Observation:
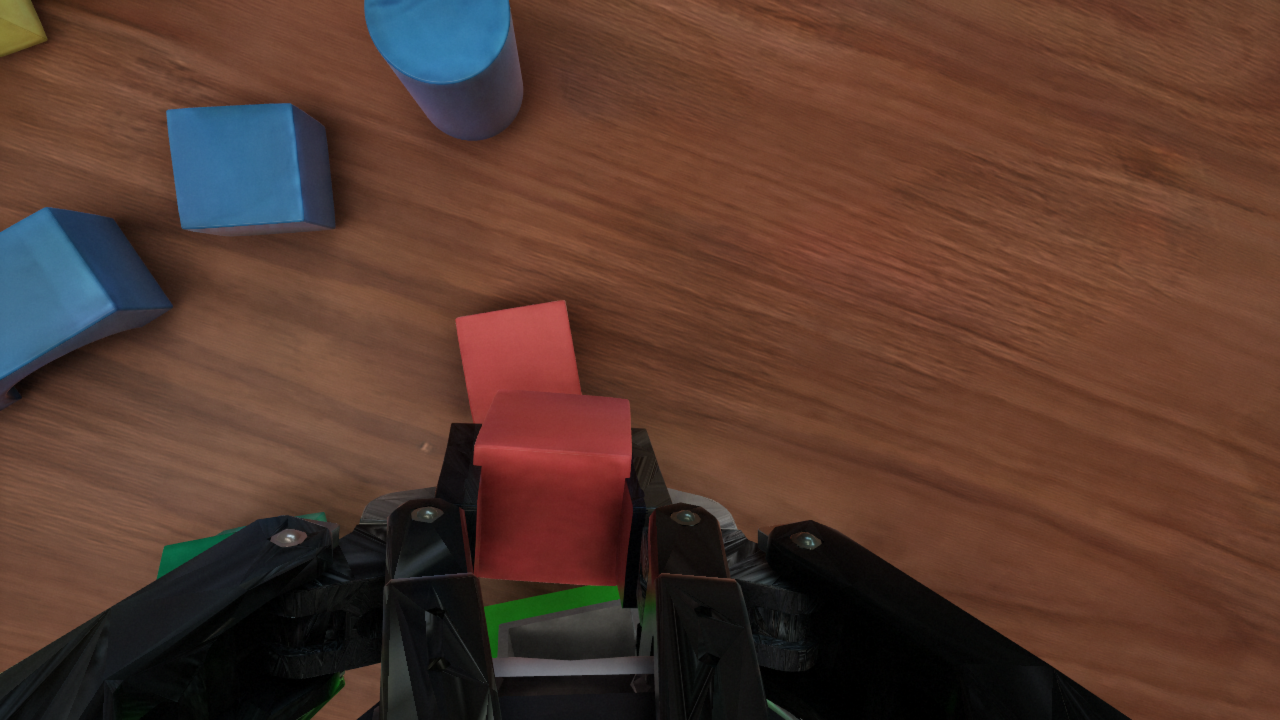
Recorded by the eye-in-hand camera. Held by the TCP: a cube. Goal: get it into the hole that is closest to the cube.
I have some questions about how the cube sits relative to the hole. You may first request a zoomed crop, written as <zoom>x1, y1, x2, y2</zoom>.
<zoom>380, 230, 870, 720</zoom>
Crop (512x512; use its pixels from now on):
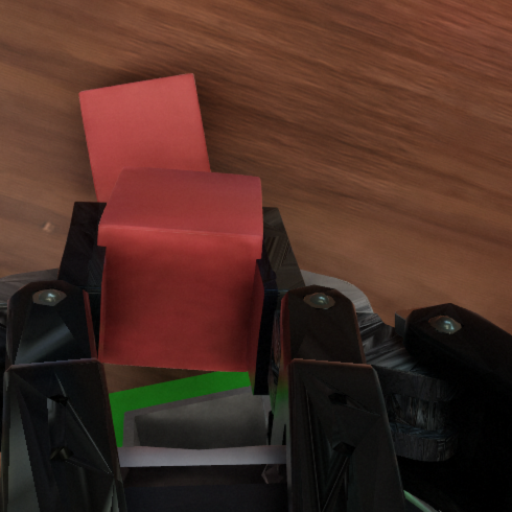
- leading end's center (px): (177,326)
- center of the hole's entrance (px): (202,446)
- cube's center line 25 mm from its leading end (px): (185,213)
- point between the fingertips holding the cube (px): (175,247)
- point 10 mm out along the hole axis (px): (194,407)
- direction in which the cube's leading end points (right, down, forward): [-0.09, 0.95, 0.31]
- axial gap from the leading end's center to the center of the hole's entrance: 30.8 mm
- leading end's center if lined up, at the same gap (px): (178,322)
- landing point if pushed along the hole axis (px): (202,451)
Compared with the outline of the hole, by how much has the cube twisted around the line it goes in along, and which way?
Clockwise, 7°.
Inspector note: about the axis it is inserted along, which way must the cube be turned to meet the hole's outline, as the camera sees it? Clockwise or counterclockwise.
counterclockwise
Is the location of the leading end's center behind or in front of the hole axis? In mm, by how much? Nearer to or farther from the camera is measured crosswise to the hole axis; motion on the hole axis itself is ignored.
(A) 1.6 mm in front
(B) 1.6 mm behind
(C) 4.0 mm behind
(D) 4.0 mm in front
A
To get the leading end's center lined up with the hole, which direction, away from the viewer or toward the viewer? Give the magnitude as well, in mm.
away, 1.6 mm
